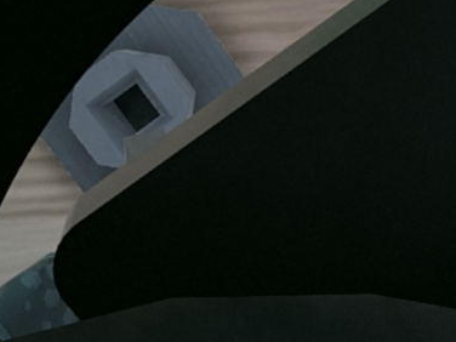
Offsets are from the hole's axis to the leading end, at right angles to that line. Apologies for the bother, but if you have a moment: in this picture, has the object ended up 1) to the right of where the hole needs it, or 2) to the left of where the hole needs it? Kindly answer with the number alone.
1
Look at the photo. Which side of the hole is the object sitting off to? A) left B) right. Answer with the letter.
B
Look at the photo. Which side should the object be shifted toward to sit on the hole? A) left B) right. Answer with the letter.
A
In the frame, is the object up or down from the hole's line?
It's down from the line in the frame.
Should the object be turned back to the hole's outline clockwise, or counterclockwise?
counterclockwise
